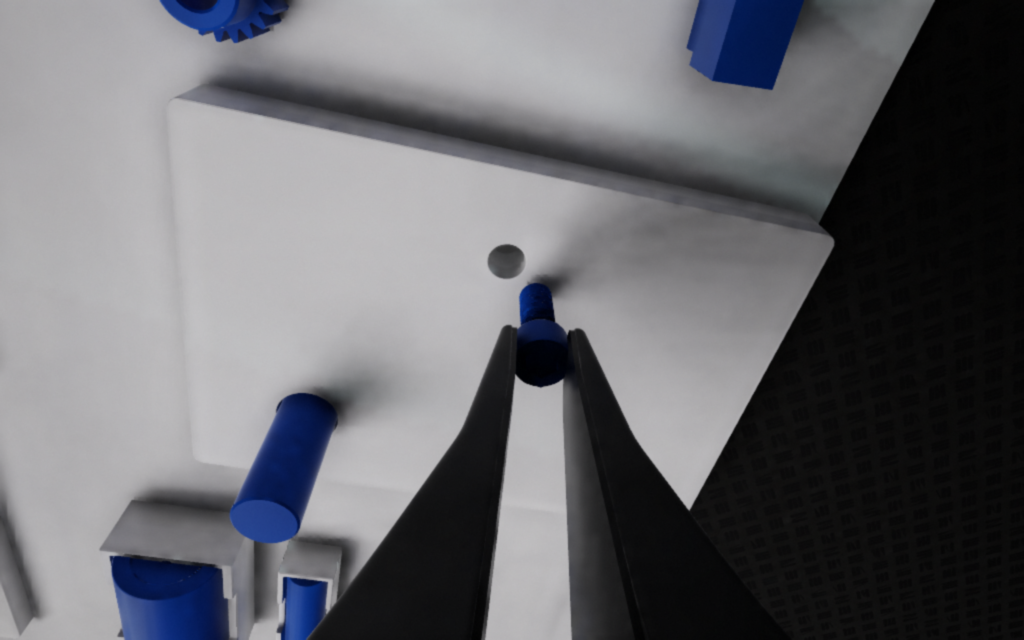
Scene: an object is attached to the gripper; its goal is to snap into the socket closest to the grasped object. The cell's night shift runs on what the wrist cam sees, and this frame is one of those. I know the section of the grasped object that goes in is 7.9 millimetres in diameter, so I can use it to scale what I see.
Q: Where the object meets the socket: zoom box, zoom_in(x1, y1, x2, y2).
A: zoom_in(440, 240, 600, 400)
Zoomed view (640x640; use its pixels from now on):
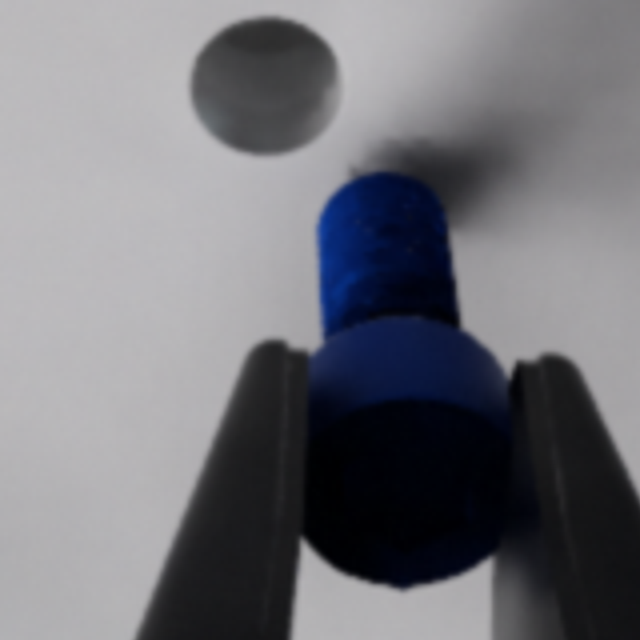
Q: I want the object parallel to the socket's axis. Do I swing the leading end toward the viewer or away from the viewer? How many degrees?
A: 0 deg
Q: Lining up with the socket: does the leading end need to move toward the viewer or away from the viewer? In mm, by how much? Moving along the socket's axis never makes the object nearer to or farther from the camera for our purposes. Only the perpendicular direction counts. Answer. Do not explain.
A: 8.9 mm toward
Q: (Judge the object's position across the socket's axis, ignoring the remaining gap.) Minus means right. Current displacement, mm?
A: -6.4 mm
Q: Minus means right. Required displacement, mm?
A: 6.4 mm
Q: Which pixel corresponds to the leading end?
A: [381, 224]
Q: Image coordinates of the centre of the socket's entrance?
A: [267, 88]
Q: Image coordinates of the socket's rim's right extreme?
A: [343, 83]
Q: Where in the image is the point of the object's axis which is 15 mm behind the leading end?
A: [394, 359]
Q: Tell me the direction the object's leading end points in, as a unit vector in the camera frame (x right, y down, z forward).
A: [-0.02, -0.54, 0.84]
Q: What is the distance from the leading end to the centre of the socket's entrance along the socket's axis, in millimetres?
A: 1.6
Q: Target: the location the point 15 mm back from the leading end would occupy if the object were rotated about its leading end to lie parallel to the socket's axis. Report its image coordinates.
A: [394, 358]
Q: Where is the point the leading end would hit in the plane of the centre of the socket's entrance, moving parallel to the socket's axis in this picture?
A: [380, 211]
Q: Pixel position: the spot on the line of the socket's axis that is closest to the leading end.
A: [267, 100]
